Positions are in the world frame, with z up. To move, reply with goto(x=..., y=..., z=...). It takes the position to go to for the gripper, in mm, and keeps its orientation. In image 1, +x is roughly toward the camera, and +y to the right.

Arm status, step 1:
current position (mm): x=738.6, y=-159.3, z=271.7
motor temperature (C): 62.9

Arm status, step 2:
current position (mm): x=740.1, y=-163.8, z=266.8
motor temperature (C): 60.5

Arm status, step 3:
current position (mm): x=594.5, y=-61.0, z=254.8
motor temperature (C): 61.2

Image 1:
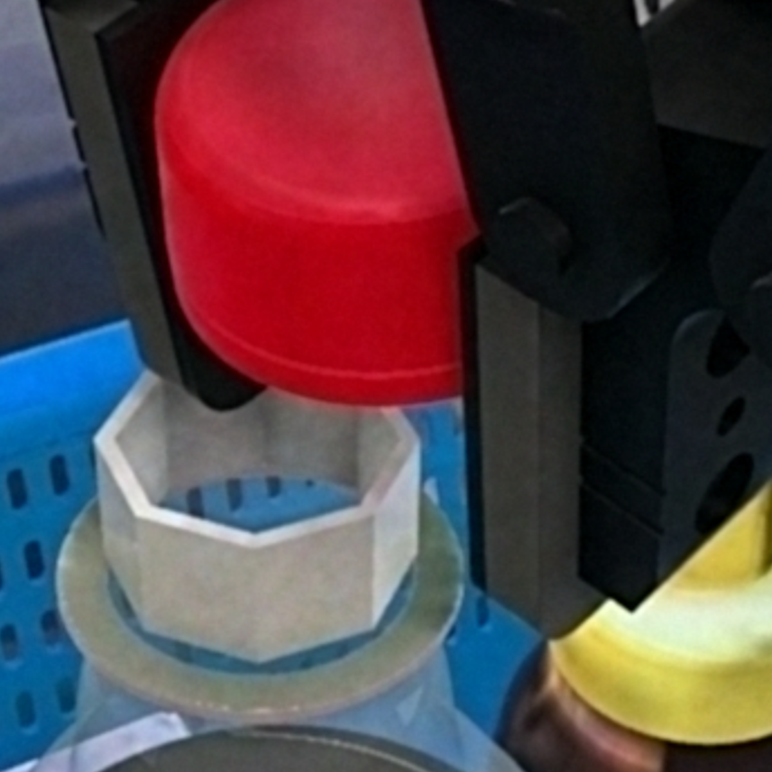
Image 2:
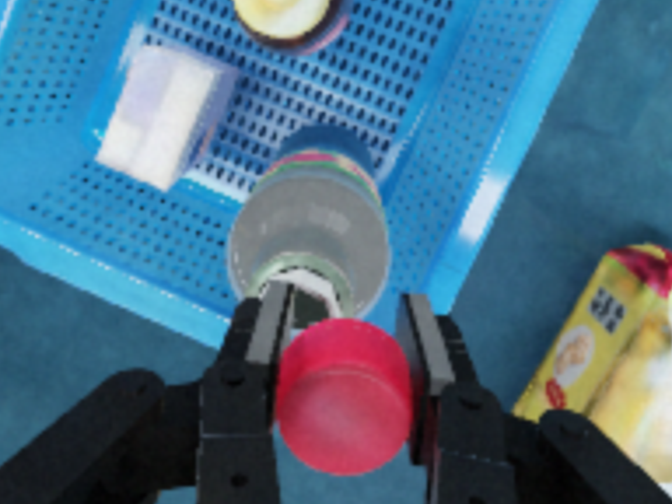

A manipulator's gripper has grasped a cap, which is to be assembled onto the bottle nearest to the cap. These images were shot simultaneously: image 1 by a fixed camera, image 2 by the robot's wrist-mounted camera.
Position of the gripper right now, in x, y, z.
x=594.5, y=-61.0, z=254.8
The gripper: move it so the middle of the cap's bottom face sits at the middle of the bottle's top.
goto(x=587.2, y=-72.6, z=229.8)
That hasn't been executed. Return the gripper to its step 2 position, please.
goto(x=740.1, y=-163.8, z=266.8)
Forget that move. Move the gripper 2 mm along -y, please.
goto(x=594.5, y=-63.0, z=254.8)
